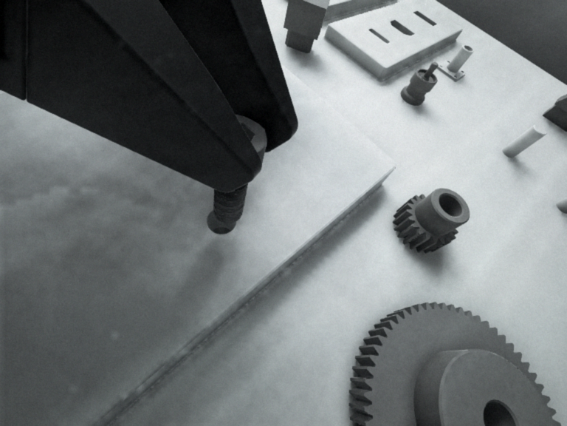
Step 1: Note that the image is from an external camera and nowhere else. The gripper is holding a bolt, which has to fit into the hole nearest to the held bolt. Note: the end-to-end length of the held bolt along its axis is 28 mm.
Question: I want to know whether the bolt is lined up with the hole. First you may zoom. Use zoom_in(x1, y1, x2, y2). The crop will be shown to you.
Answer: zoom_in(180, 160, 280, 260)
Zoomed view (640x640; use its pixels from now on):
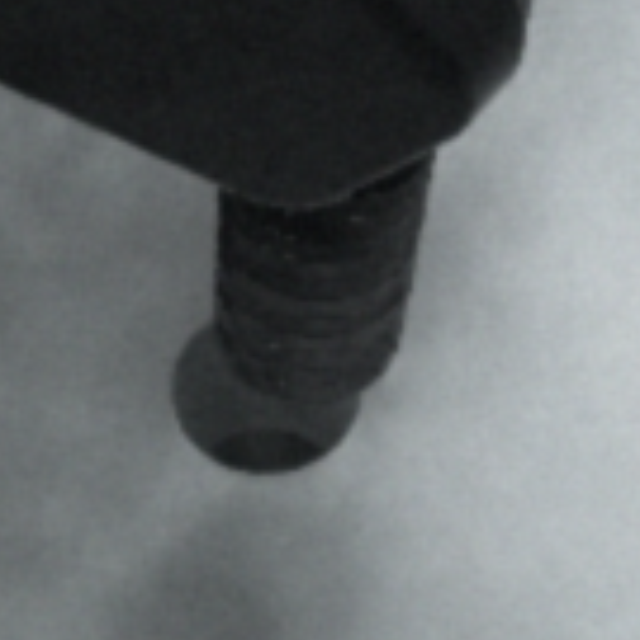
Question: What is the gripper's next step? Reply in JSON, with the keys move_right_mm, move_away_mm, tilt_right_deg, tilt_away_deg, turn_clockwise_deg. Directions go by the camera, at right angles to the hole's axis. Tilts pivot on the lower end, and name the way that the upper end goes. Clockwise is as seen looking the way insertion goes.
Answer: {"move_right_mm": -1.8, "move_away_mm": 1.6, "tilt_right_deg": -1, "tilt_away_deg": -5, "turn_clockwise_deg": 0}
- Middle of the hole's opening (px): x=266, y=388
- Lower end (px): x=308, y=331
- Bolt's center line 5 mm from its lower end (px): x=315, y=266
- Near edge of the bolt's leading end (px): x=305, y=410
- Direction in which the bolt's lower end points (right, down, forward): [-0.22, 0.56, 0.80]
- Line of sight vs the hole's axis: 27.1°
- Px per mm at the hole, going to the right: 20.8
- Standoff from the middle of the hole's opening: 9 mm
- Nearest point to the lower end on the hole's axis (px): x=269, y=298
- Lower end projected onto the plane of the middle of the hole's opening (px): x=302, y=419
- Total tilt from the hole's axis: 5.2°
